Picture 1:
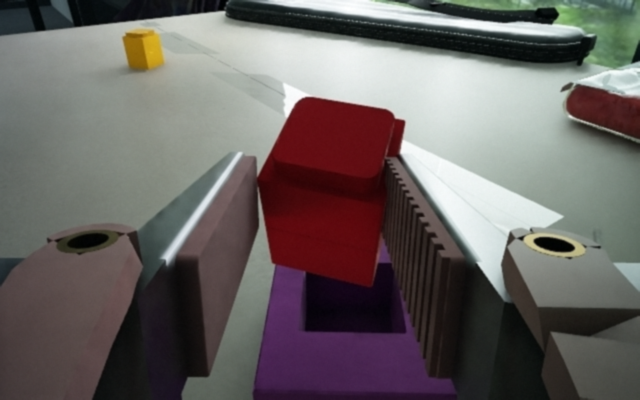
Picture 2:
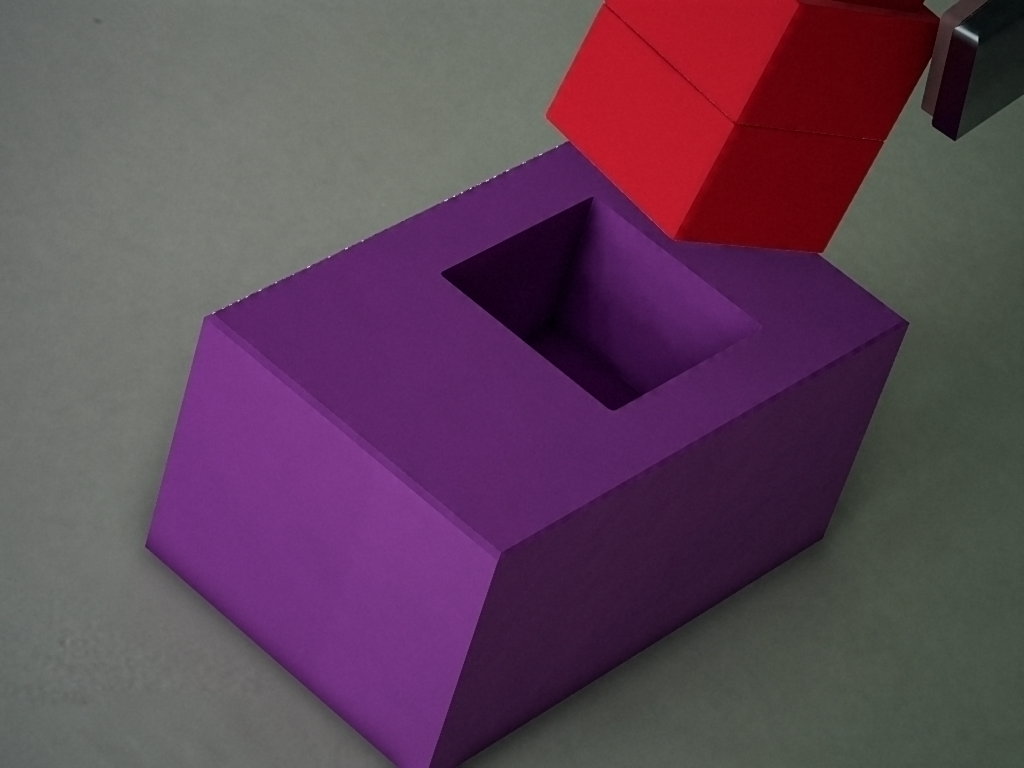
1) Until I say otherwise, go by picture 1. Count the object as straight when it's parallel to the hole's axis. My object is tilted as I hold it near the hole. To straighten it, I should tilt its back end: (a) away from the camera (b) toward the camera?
a
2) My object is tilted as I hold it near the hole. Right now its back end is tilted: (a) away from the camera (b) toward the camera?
b
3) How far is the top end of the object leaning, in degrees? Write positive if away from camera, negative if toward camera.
-18°
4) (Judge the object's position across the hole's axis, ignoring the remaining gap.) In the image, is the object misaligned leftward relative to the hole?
Yes
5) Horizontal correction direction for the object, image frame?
right
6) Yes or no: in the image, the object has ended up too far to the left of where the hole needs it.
Yes
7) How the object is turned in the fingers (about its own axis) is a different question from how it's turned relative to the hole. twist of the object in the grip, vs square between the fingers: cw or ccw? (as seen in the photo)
cw
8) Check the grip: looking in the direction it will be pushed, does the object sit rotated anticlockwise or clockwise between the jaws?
It sits rotated clockwise between the jaws.
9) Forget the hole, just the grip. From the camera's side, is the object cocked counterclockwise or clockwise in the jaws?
clockwise
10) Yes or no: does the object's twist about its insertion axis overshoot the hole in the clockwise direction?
Yes
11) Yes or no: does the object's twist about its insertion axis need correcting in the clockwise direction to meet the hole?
No
